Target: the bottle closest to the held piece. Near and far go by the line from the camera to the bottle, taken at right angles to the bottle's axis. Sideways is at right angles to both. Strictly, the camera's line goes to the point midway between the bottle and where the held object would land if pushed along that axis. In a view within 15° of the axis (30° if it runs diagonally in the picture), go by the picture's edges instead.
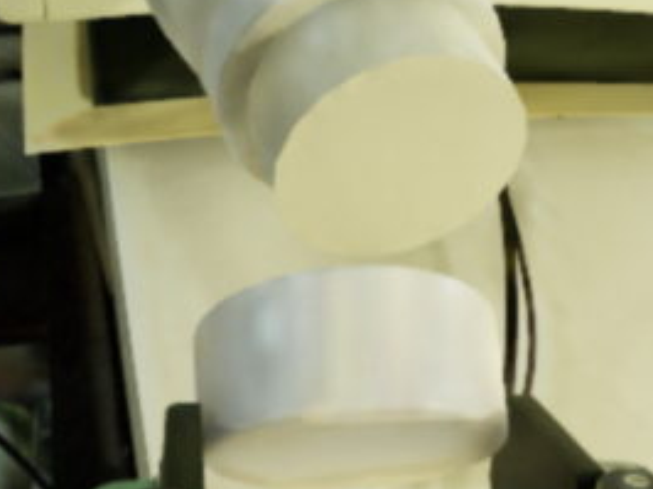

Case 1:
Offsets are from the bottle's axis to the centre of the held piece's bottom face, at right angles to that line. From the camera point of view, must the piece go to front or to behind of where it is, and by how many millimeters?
To front, 15 mm
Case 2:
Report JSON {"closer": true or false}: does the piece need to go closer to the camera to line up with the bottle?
{"closer": true}
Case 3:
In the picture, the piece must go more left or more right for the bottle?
More right
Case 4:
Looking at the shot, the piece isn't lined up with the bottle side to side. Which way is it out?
Left
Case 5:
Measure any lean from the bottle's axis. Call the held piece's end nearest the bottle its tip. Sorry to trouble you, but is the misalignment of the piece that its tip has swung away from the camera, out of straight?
No
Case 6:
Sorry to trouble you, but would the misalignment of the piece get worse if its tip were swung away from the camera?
No
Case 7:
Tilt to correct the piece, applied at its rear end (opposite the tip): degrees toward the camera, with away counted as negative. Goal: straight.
8.4°
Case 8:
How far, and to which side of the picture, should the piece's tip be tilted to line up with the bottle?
13.9° to the left
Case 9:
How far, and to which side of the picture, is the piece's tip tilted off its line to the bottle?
13.9° to the right
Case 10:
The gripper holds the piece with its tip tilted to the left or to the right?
The tip is tilted to the right.
